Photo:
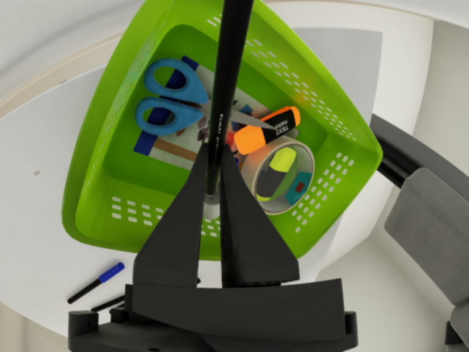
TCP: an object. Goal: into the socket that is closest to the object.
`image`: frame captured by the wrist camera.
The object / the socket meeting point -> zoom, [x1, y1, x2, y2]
[140, 140, 240, 240]
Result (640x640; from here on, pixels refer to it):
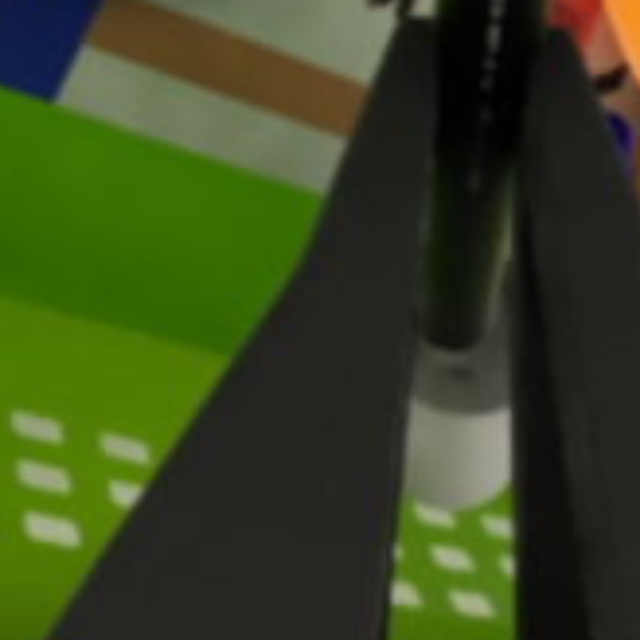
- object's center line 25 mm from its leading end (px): (466, 203)
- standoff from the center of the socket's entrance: 1.3 mm
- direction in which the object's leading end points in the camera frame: [-0.15, 0.51, 0.85]
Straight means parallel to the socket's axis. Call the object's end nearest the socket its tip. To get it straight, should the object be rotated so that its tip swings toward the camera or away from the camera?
Away from the camera
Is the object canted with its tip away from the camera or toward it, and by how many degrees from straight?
Tip toward the camera, 5°
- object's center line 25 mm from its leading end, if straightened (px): (465, 224)
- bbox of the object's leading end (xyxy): [411, 281, 493, 355]
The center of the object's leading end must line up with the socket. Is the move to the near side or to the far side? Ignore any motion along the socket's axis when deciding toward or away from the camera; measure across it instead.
near side
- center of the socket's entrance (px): (467, 331)
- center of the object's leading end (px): (452, 317)
